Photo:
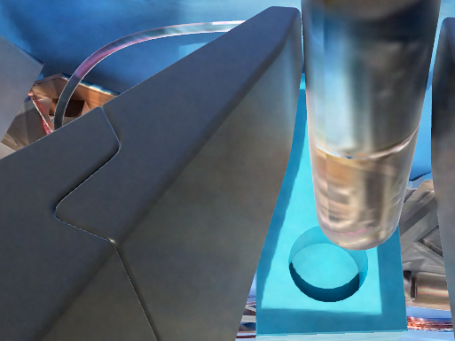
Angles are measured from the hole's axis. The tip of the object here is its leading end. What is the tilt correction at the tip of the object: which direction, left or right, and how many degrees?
Left, 7°
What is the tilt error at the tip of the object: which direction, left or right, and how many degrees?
Right, 7°
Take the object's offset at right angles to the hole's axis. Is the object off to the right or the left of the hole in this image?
The right
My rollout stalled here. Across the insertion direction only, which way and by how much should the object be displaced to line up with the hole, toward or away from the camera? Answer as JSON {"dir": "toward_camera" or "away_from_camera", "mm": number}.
{"dir": "toward_camera", "mm": 3}
